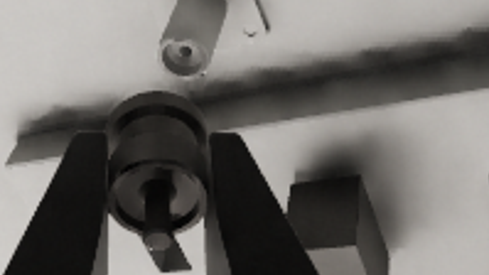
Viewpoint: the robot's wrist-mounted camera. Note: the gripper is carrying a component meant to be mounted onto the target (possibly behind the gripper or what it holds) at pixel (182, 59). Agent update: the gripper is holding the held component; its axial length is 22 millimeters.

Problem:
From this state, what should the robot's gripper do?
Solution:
Tilt the component's rear end 13 degrees to the left and 9 degrees further from the camera, pivoting on its leading end. Shift the component 0.0057 m nearer to the camera. Then push it straight on.
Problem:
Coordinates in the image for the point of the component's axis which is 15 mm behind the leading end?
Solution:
[157, 201]
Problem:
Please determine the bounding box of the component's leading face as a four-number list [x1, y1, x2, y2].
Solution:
[105, 89, 207, 170]
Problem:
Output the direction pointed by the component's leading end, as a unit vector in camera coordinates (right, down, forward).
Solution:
[0.00, -0.57, 0.82]
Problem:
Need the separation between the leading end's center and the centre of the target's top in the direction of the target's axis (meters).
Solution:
0.0106 m
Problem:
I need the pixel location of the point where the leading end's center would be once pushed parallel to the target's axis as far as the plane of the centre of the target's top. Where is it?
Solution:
[173, 87]
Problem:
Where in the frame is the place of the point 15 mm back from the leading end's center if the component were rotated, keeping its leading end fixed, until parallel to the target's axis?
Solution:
[128, 205]
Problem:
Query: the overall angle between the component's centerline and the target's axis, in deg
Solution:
16 degrees
